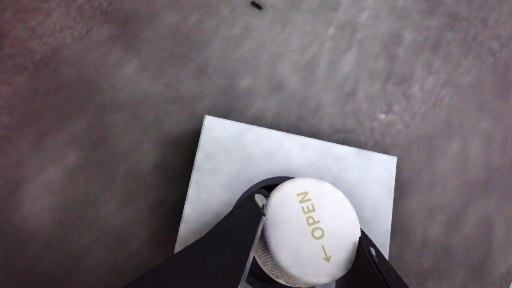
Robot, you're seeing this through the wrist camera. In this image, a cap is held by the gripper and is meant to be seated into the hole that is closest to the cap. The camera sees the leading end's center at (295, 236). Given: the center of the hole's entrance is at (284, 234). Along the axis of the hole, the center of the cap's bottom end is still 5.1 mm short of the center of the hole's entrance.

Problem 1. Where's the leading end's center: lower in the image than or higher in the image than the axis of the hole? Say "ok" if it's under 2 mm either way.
ok
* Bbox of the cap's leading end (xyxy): [249, 190, 339, 287]
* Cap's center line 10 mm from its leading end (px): (307, 230)
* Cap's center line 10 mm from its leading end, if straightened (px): (304, 238)
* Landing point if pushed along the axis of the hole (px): (291, 235)
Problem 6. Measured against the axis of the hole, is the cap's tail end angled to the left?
No
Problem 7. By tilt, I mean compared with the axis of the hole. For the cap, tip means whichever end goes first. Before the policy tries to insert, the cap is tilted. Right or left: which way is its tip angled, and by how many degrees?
Left, 5 degrees
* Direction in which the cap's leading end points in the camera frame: [-0.23, 0.41, 0.88]
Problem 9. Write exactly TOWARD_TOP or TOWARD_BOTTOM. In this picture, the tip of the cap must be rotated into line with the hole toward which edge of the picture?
TOWARD_TOP
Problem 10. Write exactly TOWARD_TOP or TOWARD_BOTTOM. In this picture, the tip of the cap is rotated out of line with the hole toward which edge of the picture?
TOWARD_BOTTOM
